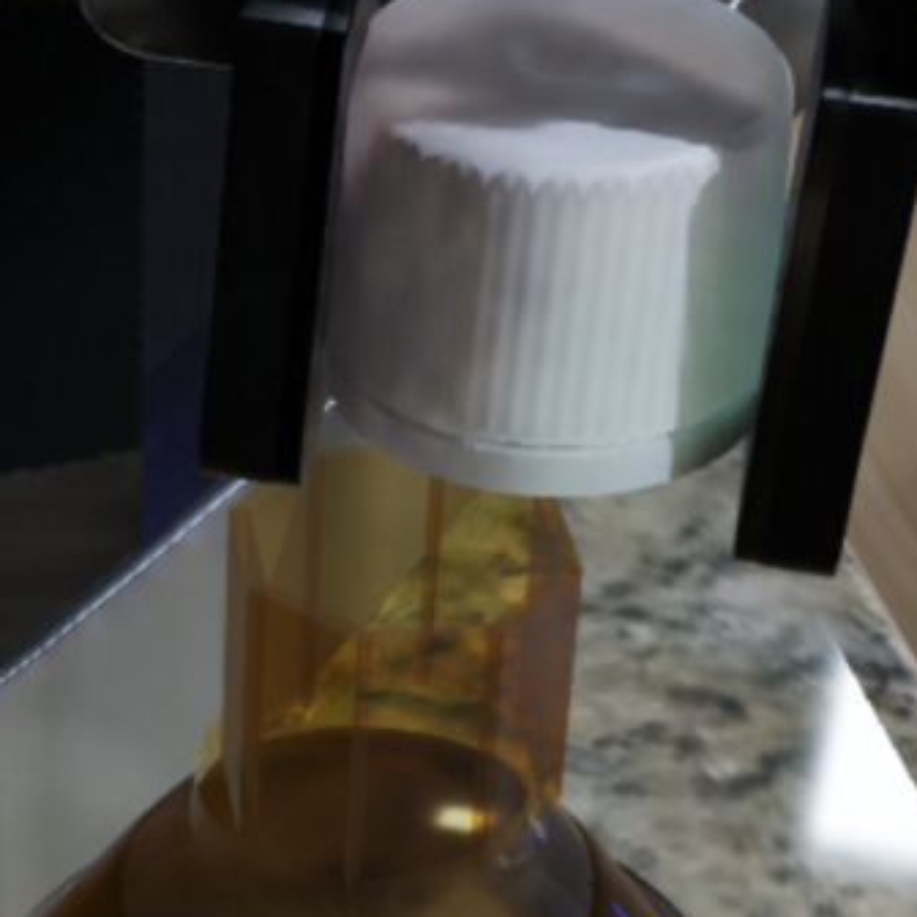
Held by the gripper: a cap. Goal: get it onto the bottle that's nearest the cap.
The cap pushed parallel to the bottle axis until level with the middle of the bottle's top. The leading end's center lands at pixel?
[530, 545]

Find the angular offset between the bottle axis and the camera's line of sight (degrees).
55

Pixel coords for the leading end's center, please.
[543, 376]

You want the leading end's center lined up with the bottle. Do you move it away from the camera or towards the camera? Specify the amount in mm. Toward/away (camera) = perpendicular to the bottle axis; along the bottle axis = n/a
0.1 mm away

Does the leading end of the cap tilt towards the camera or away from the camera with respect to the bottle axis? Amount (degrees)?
1° towards

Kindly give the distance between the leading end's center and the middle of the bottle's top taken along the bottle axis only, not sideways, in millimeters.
14.5
